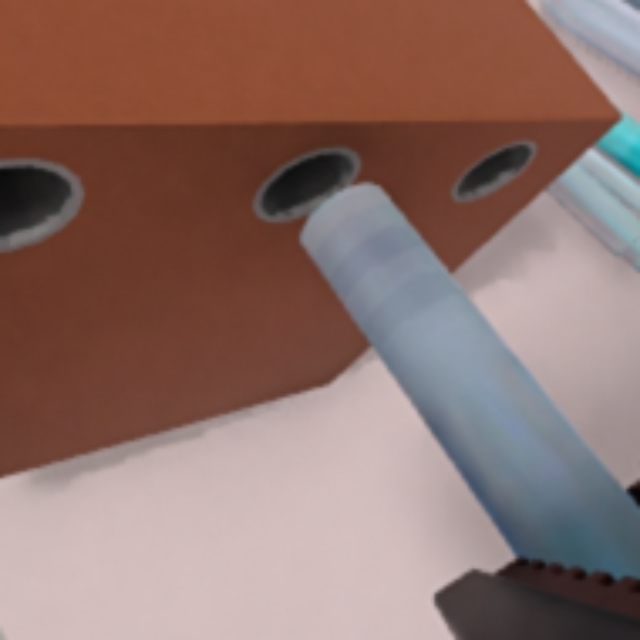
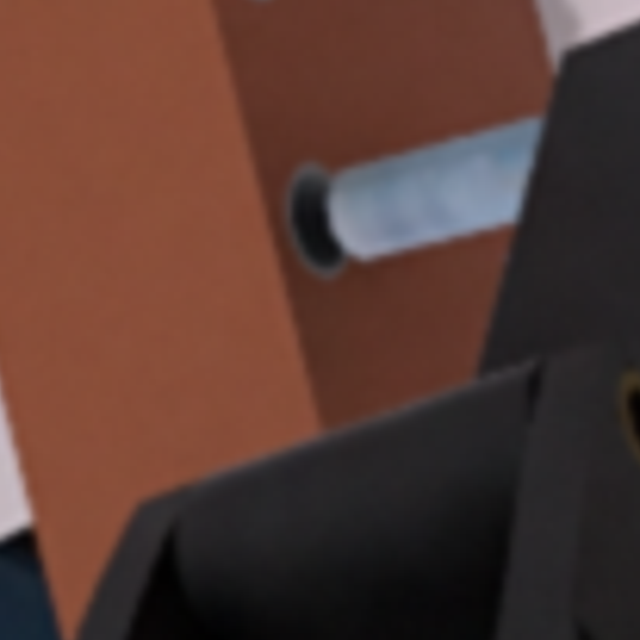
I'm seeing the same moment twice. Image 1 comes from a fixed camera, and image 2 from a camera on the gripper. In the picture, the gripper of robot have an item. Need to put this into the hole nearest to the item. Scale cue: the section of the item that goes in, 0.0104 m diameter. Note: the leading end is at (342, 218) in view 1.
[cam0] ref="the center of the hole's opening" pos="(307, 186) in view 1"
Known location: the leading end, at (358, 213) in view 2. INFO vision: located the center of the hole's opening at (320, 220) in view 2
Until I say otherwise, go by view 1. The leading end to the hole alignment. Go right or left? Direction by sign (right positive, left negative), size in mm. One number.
-1.7
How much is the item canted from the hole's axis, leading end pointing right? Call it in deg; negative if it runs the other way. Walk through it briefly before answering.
Leading end at (342, 218)
30 mm back along its center line: (522, 460)
If it were straight, that would be at (487, 481)
The difference has a component of 40.1 px right
At about 11.29 px/mm, that's 40.1 / 11.29 = 3.6 mm
Its rear end leans asin(3.6 / 30) = 7° that way, so its leading end points left
=> -7
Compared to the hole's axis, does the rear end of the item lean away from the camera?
No
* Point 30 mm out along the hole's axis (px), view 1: (436, 426)
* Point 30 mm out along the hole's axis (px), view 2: (551, 167)
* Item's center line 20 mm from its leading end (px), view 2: (501, 175)
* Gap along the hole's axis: 6.4 mm
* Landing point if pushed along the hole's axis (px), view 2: (309, 224)
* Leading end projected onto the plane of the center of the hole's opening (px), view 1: (317, 173)
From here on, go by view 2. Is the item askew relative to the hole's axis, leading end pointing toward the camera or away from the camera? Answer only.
Away
